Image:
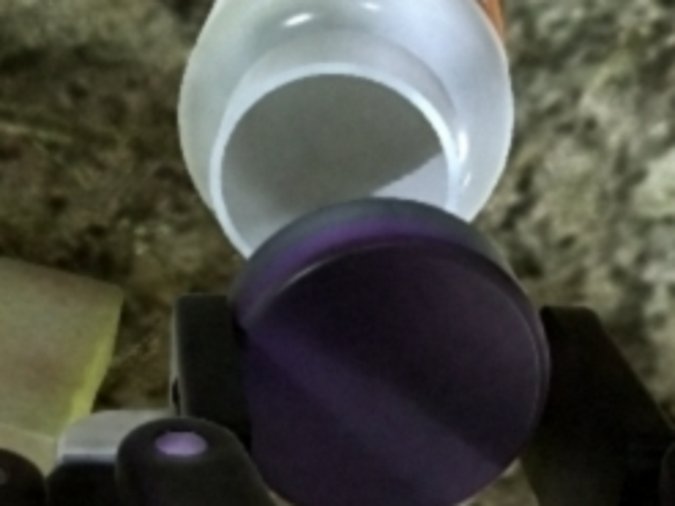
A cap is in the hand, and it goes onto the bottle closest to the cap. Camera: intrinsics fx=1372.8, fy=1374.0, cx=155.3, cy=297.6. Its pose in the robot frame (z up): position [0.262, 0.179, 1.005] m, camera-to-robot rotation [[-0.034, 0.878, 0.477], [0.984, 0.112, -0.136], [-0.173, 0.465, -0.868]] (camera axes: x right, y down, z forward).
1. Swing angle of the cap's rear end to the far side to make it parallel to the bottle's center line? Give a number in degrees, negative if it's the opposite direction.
4
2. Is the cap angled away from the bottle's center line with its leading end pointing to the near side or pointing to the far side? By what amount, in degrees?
4° to the far side
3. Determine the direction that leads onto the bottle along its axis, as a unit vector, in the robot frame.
[0.00, 0.00, -1.00]
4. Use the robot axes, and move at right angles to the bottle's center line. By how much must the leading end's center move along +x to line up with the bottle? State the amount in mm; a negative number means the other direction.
-12.8
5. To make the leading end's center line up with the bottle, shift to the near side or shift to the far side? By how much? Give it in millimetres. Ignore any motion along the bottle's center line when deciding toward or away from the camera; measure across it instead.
12.8 mm to the near side
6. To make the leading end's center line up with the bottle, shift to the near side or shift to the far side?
near side
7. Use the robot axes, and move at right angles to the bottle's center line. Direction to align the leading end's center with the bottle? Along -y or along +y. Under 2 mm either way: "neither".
-y
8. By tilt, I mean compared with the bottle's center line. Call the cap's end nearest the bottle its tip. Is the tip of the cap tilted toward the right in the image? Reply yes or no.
no
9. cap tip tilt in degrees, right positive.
-11
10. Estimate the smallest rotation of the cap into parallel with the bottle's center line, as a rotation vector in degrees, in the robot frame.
[11, 4, 0]
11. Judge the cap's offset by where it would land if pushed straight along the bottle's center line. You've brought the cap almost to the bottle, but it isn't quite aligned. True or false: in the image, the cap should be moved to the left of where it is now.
True
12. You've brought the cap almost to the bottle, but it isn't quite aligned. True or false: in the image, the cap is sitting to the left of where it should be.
False
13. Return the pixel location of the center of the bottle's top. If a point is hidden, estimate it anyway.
[332, 182]
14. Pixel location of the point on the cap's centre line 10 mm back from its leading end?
[382, 377]
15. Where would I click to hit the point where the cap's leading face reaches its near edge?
[384, 195]
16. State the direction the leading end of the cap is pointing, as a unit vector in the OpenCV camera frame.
[-0.02, -0.42, 0.91]
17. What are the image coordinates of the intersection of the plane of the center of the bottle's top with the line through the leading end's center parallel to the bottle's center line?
[374, 271]
